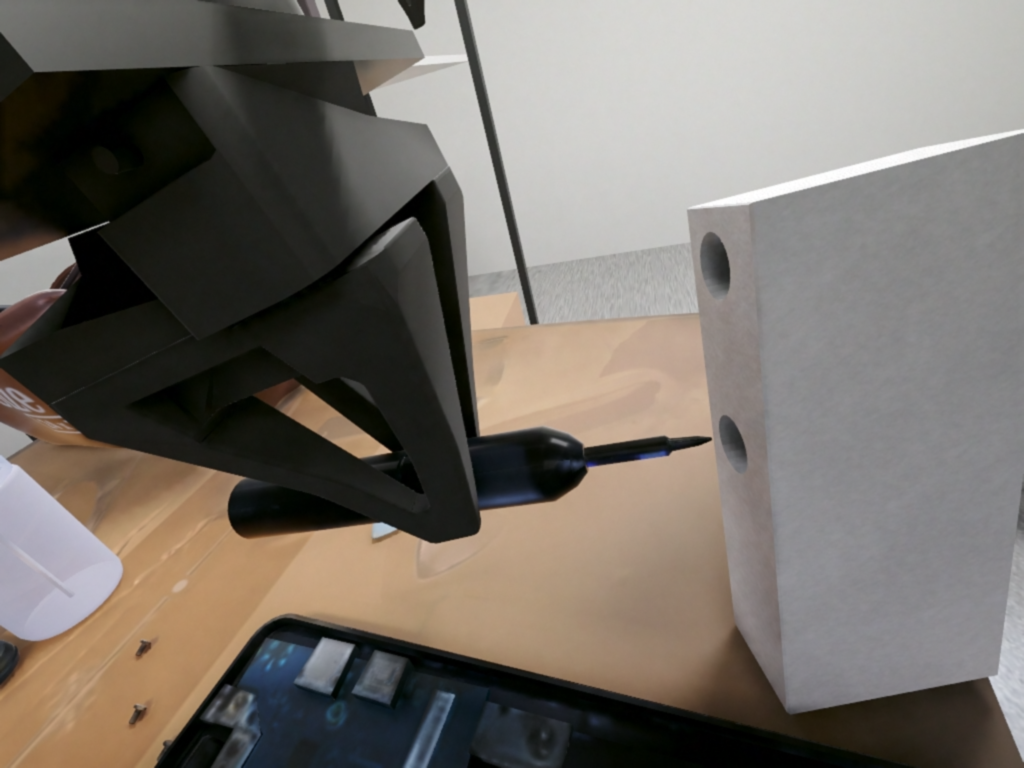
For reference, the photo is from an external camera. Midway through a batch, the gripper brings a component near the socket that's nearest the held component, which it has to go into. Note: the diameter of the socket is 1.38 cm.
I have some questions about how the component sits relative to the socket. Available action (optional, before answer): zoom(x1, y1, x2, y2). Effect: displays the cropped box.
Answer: zoom(530, 290, 790, 550)
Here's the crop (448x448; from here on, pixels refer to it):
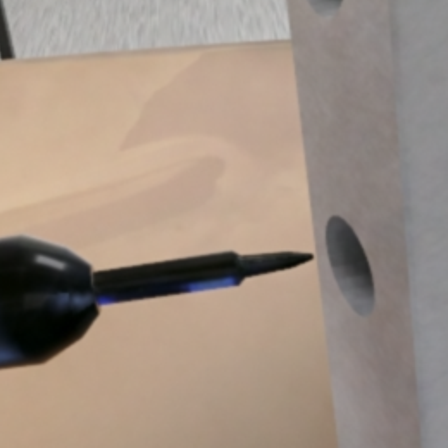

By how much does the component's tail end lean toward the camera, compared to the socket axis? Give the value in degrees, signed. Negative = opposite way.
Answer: -10

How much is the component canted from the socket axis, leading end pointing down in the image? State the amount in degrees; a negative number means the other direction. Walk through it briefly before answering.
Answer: Leading end at (313, 256)
30 mm back along its center line: (90, 289)
If it were straight, that would be at (92, 306)
The difference has a component of 17.9 px up in the image
At about 7.36 px/mm, that's 17.9 / 7.36 = 2.4 mm
Its tail end leans asin(2.4 / 30) = 5° that way, so its leading end points down in the image
So: 5

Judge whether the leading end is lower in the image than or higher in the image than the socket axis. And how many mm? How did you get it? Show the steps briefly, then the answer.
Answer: Leading end at (313, 256), socket at (348, 265)
Gap along the axis ≈ 4.4 mm
Pushed straight in, it lands at (345, 248)
Its miss has a component of 17.1 px up in the image
Scale that way ≈ 7.74 px/mm
Offset = 17.1 / 7.74 = 2.2 mm
So: 2.2 mm higher
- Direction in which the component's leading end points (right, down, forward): [0.95, -0.19, -0.25]
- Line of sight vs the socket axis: 71°
